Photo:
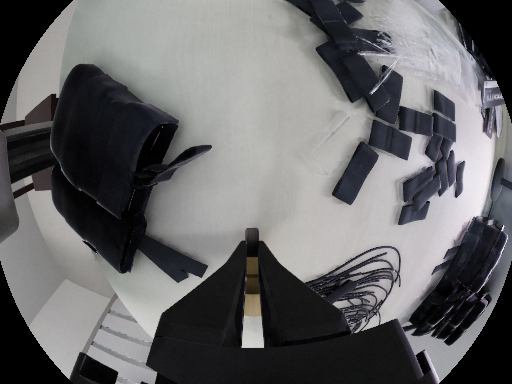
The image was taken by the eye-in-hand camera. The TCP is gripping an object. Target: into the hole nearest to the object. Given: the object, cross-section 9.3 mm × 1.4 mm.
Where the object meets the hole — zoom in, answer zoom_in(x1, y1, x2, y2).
zoom_in(190, 210, 290, 310)
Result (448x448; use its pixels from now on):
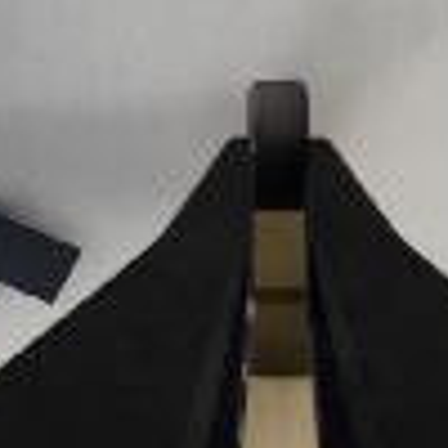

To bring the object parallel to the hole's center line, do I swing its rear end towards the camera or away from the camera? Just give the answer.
towards

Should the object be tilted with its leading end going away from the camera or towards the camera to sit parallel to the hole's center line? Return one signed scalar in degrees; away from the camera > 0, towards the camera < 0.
12

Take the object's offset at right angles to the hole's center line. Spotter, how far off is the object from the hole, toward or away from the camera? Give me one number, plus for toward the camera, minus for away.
-3 mm

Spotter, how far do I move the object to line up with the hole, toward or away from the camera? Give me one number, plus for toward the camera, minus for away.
+3 mm
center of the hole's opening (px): (282, 295)
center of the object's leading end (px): (279, 209)
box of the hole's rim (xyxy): [245, 287, 319, 303]
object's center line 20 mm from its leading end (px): (276, 81)
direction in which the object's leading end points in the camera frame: [0.01, 0.99, 0.14]
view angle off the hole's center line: 43 degrees
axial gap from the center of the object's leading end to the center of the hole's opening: 16 mm
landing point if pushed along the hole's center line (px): (280, 282)
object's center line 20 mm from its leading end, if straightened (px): (276, 96)
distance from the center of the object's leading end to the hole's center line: 3 mm
